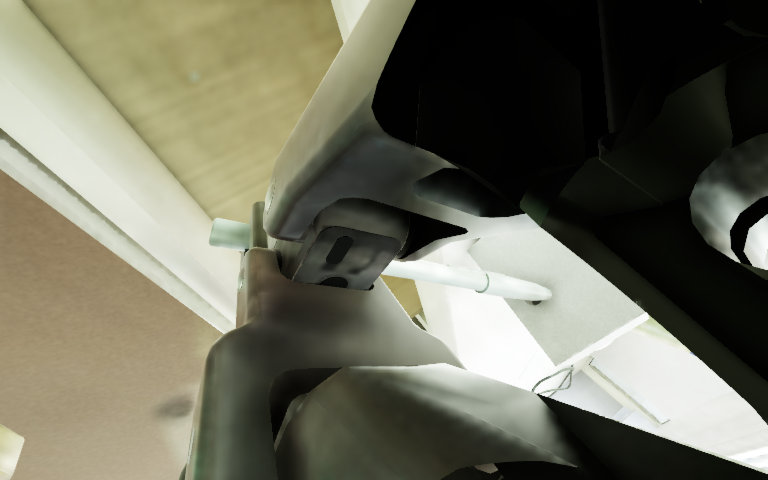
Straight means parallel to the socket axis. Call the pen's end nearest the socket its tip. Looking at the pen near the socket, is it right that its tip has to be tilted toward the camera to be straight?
No
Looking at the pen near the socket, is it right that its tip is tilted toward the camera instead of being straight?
Yes
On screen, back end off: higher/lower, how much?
Lower, 9°
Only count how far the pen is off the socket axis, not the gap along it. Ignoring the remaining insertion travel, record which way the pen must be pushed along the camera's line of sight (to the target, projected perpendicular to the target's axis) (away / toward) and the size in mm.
Away, 6 mm
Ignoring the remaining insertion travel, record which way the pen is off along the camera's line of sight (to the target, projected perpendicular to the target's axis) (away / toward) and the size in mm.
Toward, 6 mm
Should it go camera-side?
No.
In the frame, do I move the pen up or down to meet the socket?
down
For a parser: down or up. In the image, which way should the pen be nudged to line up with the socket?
down
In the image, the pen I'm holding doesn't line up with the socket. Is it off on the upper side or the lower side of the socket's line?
upper
